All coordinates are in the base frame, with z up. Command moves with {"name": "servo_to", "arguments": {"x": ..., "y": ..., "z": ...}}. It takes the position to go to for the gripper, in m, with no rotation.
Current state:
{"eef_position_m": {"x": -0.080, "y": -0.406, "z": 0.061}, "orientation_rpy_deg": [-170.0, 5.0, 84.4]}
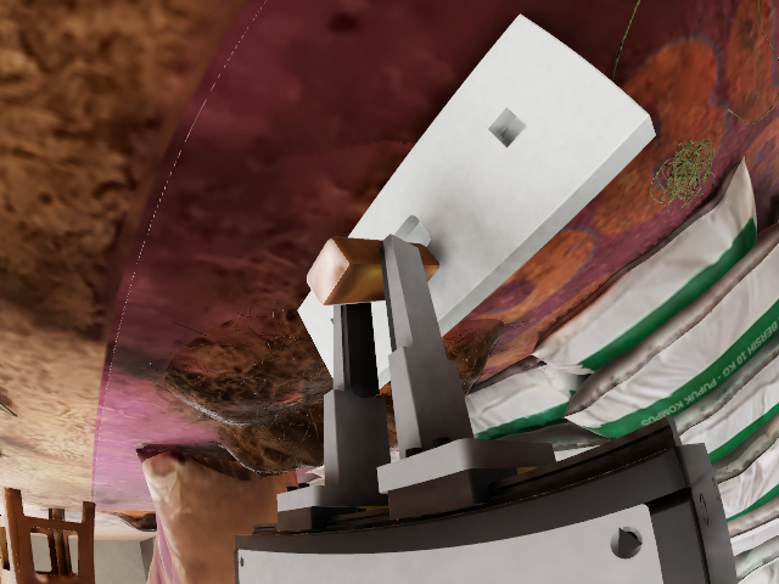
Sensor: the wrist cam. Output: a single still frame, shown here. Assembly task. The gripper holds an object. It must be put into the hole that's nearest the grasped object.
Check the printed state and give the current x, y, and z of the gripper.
{"x": -0.080, "y": -0.406, "z": 0.061}
